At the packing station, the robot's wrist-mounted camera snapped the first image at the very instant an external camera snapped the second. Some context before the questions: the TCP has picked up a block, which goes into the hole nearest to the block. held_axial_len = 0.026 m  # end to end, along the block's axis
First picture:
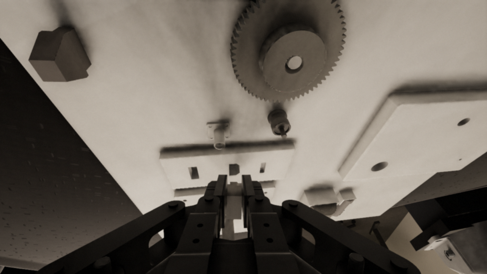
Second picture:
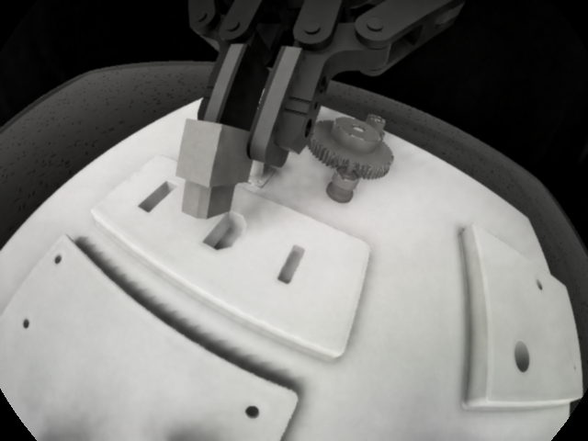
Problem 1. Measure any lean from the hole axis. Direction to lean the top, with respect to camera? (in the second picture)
Toward the camera.
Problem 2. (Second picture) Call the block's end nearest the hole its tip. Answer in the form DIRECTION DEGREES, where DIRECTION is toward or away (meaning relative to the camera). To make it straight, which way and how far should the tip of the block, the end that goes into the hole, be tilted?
away 28
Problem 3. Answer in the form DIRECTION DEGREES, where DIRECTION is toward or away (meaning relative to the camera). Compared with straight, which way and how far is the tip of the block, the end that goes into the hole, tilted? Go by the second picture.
toward 28
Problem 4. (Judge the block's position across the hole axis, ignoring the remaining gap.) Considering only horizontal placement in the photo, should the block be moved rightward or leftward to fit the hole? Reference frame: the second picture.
It should be moved rightward.
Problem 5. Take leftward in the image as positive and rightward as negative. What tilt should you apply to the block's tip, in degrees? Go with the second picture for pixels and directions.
-13°
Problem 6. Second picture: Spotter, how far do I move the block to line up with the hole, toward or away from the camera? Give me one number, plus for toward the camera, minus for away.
-4.9 mm
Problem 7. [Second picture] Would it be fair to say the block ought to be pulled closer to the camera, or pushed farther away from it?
pushed
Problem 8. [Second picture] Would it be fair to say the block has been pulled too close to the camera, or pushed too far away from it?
pulled
